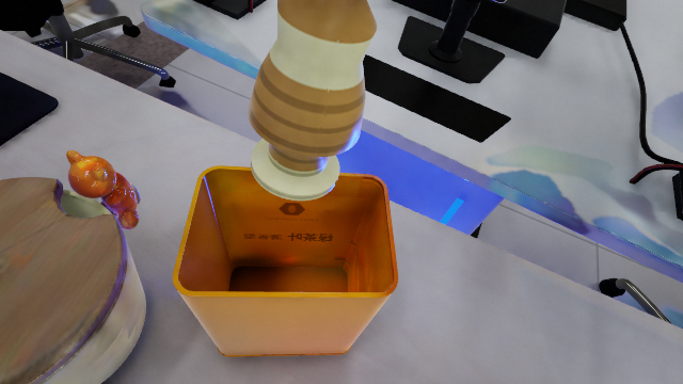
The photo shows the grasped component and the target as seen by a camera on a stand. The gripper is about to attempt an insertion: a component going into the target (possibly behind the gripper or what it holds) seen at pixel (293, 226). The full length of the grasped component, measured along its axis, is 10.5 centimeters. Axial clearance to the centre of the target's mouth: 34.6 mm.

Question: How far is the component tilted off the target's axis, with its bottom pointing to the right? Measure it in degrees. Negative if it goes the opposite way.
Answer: -6.2
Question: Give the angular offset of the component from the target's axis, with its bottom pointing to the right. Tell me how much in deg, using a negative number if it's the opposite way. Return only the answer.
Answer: -6.2
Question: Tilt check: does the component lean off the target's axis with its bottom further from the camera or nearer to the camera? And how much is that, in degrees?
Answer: Nearer, 6.5°
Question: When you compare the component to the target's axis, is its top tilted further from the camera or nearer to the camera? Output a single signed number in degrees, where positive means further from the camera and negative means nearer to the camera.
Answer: 6.5
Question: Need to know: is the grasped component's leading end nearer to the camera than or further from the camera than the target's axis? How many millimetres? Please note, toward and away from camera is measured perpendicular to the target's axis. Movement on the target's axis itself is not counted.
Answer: Further, 4.0 mm
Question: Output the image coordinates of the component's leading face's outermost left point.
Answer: [250, 160]
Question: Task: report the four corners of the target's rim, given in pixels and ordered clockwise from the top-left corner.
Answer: [203, 167], [382, 177], [397, 293], [174, 291]
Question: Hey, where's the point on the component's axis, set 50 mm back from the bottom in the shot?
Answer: [326, 21]
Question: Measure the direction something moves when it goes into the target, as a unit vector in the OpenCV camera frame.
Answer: [-0.14, 0.57, 0.81]
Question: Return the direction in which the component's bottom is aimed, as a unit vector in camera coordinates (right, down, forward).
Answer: [-0.24, 0.65, 0.72]
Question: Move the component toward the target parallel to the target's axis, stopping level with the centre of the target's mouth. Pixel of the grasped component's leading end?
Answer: [292, 217]
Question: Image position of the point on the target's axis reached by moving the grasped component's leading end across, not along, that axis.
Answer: [297, 176]
